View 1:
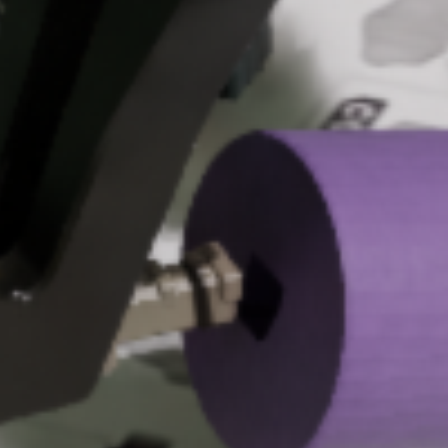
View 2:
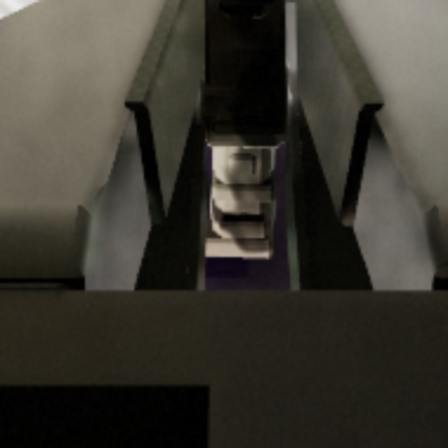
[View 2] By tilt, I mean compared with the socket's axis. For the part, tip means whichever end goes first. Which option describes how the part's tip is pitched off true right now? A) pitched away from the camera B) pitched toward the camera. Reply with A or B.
B
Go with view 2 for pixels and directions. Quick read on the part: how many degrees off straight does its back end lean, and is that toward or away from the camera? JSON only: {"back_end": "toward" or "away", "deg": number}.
{"back_end": "away", "deg": 13}
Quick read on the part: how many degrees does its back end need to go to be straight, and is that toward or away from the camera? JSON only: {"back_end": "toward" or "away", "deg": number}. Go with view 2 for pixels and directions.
{"back_end": "toward", "deg": 13}
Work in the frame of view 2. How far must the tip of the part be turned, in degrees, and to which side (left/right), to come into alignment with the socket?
5 degrees, right
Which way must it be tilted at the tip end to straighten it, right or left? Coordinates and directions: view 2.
right
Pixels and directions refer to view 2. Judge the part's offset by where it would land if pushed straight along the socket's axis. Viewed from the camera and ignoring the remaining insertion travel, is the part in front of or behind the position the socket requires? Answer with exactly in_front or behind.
in_front
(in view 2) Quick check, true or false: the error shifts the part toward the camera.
True
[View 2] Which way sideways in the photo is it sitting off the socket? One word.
right
